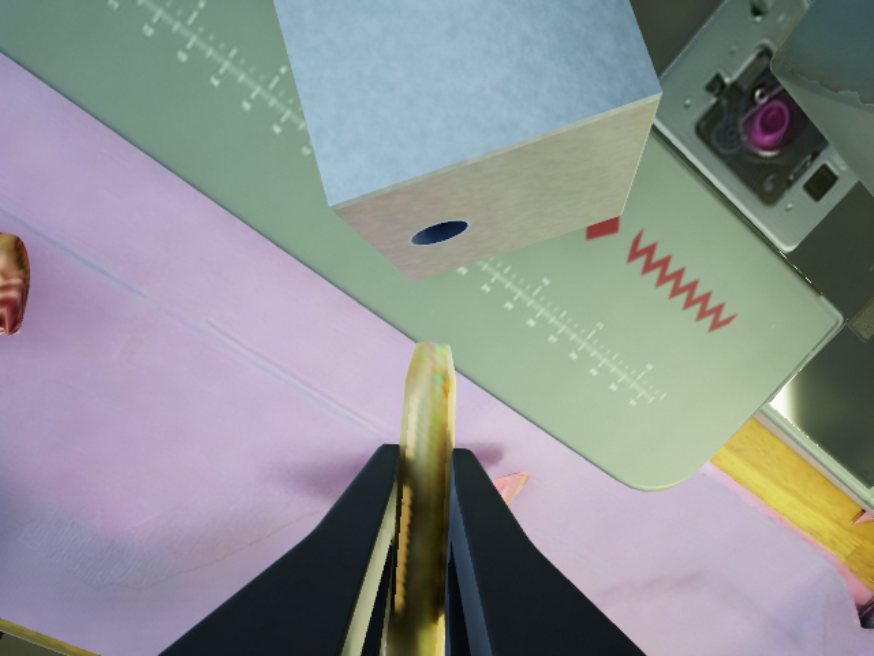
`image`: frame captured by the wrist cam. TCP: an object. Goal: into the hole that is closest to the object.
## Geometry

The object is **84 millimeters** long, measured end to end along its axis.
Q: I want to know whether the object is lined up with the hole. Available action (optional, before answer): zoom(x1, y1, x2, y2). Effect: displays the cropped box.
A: zoom(120, 70, 610, 560)
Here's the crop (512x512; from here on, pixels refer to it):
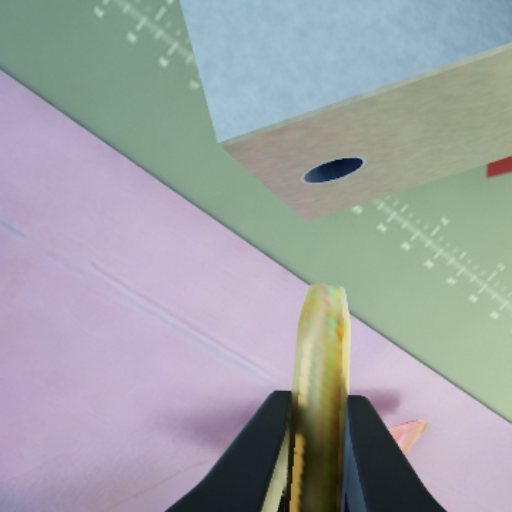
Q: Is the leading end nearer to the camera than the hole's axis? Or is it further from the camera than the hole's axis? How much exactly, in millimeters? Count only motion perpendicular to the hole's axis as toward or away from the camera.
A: nearer, 0.8 mm
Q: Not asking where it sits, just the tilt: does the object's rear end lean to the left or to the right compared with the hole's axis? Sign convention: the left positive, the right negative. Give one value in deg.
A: 19.2
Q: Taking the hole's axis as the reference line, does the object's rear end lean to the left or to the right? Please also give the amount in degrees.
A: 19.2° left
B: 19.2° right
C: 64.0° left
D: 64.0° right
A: A
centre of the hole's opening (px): (333, 170)
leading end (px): (326, 282)
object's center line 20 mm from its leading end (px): (319, 407)
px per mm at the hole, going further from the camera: 1.7
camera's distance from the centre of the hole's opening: 12.2 cm
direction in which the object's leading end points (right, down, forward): [0.06, -0.99, 0.16]
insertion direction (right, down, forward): [-0.27, -0.95, 0.16]
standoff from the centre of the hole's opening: 17.9 mm
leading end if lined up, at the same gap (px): (363, 272)
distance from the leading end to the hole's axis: 6.3 mm
